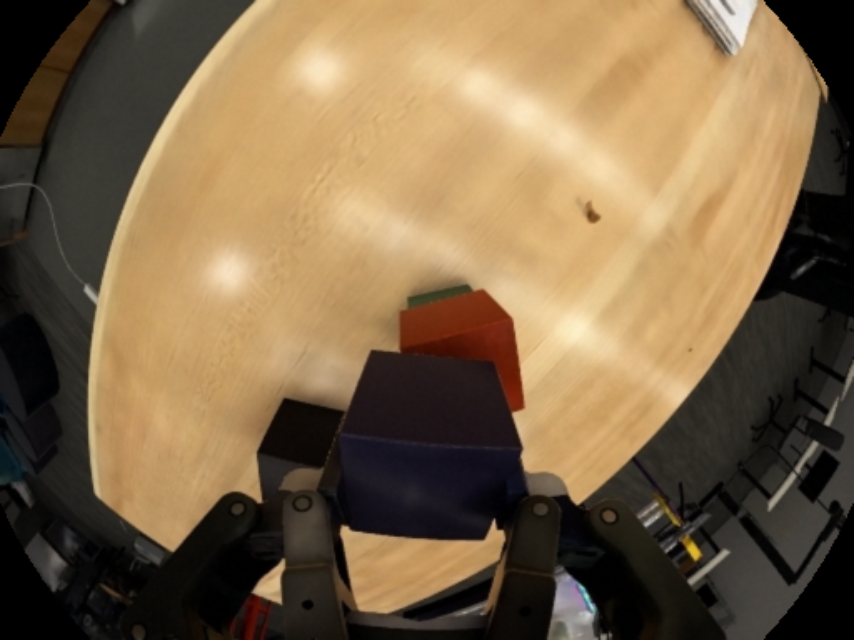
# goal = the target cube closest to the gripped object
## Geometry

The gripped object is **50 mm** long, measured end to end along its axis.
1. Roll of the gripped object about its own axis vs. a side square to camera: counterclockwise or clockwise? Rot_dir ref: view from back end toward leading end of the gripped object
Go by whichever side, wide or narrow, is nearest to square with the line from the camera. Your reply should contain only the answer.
Clockwise
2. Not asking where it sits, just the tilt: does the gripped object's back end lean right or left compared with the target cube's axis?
Left
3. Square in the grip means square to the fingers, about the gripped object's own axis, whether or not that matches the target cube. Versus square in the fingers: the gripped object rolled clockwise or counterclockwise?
Clockwise
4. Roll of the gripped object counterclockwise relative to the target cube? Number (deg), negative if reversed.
-20
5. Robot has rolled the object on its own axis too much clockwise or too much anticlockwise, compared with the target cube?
clockwise
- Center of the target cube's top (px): [468, 382]
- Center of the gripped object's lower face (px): [426, 406]
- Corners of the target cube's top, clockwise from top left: [398, 348], [513, 317], [525, 409], [427, 437]
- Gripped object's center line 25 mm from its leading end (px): [425, 446]
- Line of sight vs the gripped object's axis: 37°
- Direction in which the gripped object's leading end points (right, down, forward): [0.02, -0.36, 0.93]
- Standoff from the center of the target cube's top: 8.6 mm
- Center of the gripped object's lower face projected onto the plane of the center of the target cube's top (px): [425, 395]
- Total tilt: 6°
